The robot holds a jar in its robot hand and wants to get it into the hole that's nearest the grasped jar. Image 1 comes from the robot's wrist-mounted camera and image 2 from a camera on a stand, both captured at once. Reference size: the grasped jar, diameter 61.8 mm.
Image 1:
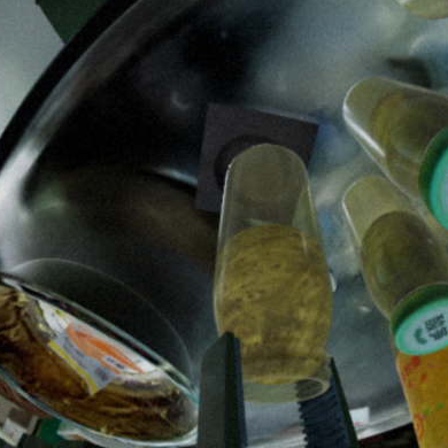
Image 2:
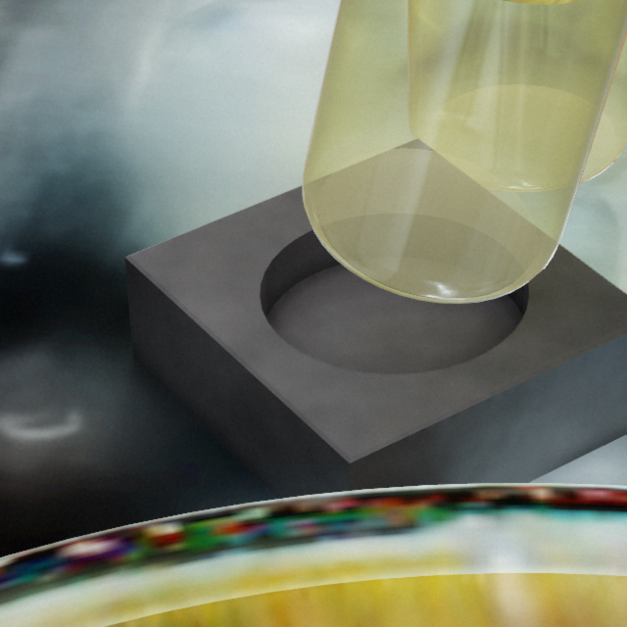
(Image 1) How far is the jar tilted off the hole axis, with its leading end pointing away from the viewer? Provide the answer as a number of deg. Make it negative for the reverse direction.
-12
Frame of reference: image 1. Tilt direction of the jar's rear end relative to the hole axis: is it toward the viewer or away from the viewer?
away
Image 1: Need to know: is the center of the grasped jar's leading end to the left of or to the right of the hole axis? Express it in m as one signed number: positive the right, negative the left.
0.0122
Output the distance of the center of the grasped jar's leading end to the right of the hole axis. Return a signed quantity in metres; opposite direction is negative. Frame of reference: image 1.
0.0122
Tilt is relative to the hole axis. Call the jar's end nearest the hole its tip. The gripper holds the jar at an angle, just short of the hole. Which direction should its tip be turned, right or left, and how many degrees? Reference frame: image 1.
Right, 5 degrees
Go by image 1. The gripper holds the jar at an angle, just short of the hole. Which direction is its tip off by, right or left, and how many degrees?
Left, 5 degrees
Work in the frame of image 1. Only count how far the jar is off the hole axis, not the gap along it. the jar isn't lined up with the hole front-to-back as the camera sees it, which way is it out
forward, toward the camera
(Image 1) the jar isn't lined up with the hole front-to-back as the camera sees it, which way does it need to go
back, away from the camera
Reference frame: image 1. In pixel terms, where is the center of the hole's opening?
[252, 171]
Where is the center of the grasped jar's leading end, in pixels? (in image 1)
[266, 176]
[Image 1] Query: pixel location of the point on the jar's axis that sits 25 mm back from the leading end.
[267, 195]
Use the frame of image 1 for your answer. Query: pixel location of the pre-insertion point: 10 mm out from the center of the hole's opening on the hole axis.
[251, 175]
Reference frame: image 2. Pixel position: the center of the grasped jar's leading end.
[427, 221]
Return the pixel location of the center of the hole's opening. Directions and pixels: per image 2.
[394, 290]
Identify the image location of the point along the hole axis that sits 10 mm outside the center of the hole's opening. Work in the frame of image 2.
[394, 255]
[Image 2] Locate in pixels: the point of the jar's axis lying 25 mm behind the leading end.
[449, 140]
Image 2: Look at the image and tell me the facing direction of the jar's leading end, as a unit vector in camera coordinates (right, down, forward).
[-0.17, 0.71, 0.68]
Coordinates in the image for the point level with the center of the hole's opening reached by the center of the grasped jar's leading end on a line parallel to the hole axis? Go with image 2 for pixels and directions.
[427, 265]
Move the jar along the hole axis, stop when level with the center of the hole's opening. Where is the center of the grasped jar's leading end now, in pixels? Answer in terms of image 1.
[267, 170]
